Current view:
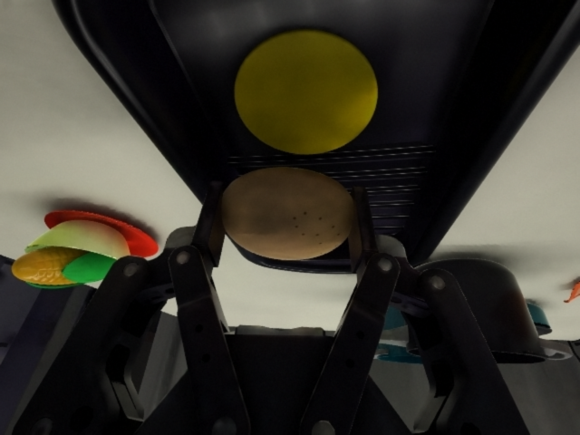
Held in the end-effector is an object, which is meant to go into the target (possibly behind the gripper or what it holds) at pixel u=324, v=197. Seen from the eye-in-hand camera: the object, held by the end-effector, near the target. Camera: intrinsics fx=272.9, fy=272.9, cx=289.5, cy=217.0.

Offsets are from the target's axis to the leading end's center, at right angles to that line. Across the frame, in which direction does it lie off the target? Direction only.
left
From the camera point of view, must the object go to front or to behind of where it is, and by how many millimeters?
To behind, 2 mm
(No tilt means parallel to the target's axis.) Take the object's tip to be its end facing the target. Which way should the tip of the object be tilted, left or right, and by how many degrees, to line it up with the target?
Right, 2 degrees
